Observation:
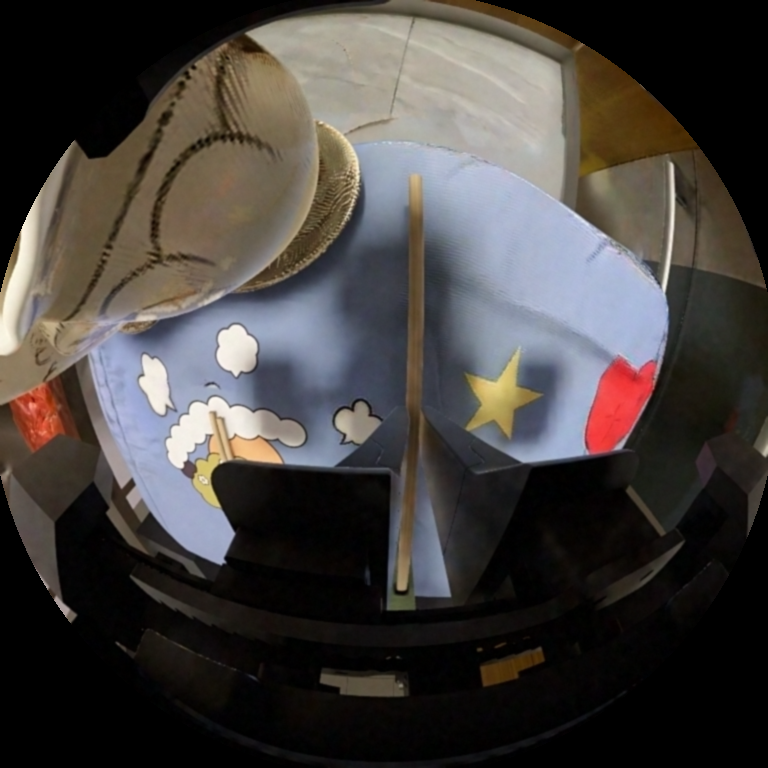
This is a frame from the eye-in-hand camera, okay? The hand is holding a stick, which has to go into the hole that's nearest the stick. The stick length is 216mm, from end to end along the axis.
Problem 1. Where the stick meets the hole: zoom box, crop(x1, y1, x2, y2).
crop(360, 530, 460, 630)
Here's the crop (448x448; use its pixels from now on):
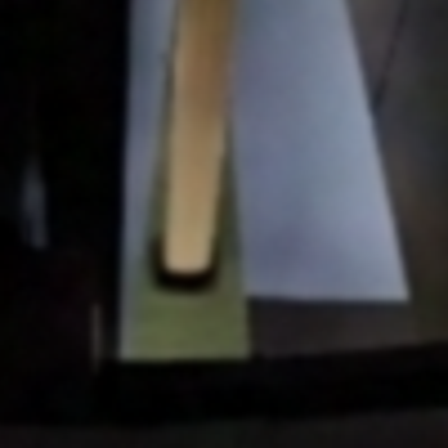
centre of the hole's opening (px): (184,263)
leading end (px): (186,256)
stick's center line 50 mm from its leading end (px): (204,52)
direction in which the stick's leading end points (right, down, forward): [0.00, 0.96, 0.29]
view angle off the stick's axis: 30.4°
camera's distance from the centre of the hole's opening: 19.4 cm
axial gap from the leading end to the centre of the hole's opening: 1.5 mm
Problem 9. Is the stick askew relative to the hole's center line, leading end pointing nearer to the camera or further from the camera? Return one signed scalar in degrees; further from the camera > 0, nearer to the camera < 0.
-5.5
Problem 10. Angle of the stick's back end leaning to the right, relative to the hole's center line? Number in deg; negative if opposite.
-7.0
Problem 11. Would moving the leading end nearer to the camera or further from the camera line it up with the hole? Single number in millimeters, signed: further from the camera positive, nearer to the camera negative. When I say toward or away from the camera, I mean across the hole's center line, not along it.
-0.7
